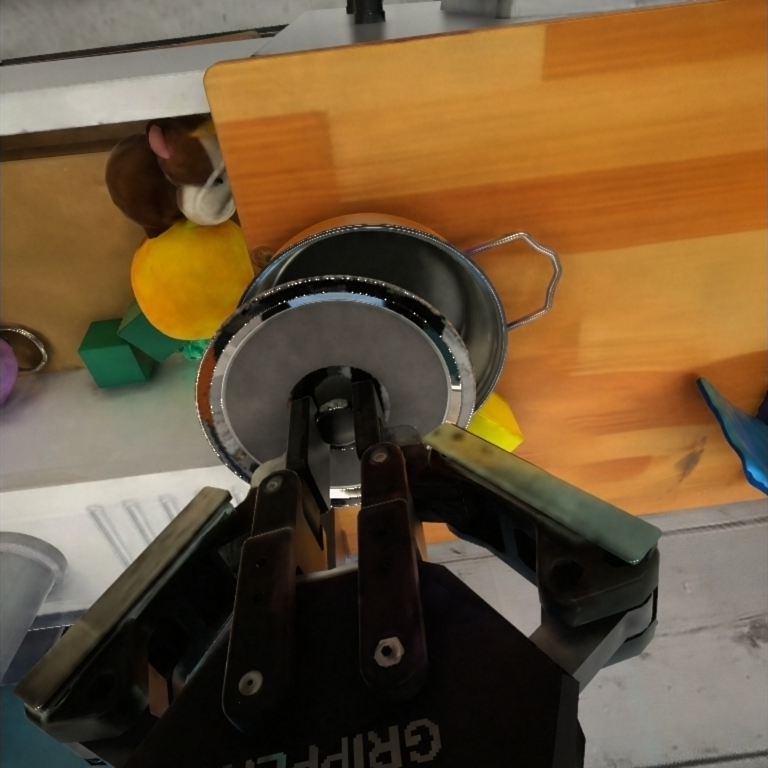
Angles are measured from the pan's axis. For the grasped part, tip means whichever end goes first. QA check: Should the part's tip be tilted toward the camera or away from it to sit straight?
The tip should be tilted 4° toward the camera.
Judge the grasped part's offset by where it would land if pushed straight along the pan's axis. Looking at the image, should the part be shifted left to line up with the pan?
No
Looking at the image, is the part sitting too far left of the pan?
Yes
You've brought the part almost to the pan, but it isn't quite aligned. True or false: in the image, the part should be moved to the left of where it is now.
False
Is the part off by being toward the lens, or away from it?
Away from the lens, 12.8 mm.
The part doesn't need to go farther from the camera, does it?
No, it doesn't.
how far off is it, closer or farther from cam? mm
farther, 12.8 mm
